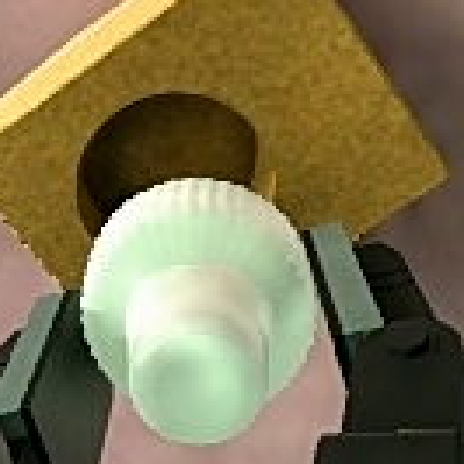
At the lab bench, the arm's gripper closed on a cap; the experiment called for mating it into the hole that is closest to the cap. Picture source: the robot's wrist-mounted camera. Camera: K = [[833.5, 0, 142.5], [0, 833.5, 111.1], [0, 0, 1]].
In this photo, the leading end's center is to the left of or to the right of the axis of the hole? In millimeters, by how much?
Right, 0.3 mm
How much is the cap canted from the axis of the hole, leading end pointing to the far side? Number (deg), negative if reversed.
+1.7
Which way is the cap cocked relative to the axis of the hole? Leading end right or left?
Right
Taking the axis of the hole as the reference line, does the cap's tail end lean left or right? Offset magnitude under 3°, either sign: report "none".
Left
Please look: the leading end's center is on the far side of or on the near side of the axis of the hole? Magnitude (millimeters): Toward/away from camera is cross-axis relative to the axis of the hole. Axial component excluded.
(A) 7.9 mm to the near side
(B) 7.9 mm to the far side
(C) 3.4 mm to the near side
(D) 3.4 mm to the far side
B
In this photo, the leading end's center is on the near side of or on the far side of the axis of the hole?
Far side
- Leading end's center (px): [198, 280]
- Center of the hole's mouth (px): [175, 188]
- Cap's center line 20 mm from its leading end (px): [197, 338]
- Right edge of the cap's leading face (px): [308, 261]
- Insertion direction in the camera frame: [-0.04, -0.26, 0.96]
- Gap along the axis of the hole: 26.3 mm
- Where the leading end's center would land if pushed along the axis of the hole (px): [184, 223]
